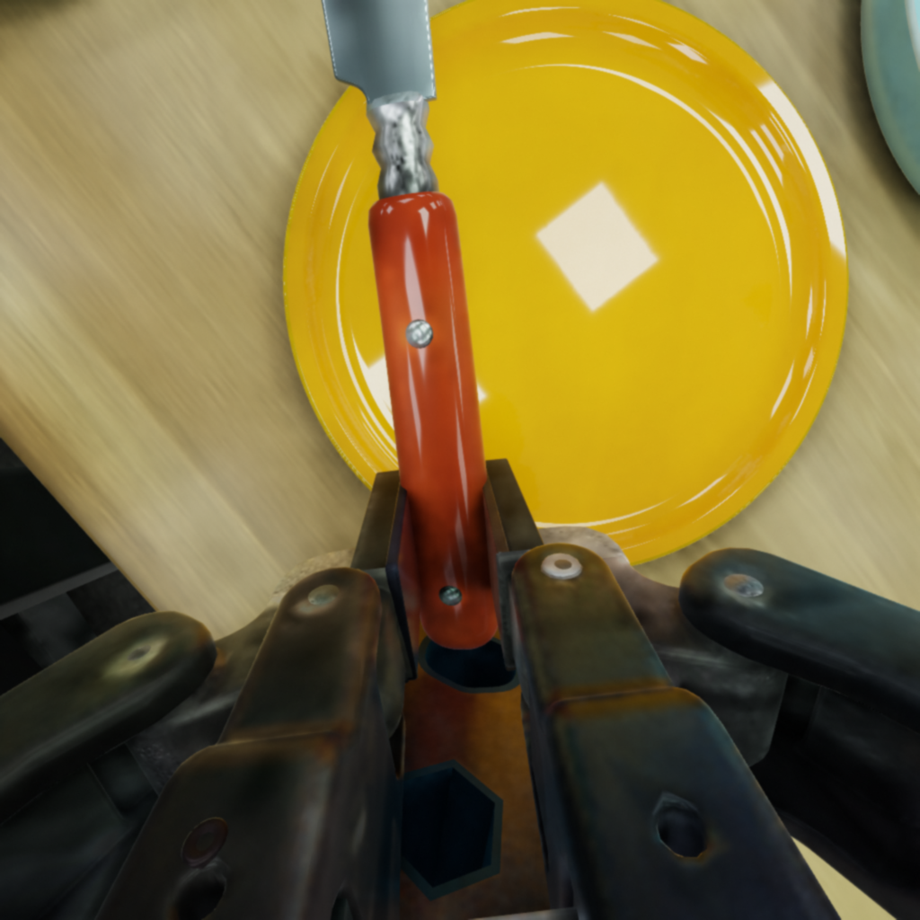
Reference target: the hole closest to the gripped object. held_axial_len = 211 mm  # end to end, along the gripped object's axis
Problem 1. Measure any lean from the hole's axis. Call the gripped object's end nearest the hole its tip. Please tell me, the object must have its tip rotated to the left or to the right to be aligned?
To the left.
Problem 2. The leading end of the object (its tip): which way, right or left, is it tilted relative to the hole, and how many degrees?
Right, 13°
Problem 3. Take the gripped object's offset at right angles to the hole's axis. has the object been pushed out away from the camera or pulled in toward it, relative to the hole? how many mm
pushed out away from the camera, 2.0 mm
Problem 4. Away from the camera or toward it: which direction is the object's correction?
Toward the camera.
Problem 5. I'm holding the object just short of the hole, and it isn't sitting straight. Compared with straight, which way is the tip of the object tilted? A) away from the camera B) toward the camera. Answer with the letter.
A
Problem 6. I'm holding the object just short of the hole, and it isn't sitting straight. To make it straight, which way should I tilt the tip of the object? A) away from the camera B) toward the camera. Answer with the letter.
B
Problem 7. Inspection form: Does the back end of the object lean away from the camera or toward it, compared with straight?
The back end leans 4° toward the camera.
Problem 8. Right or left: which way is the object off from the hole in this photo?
It's off to the left.
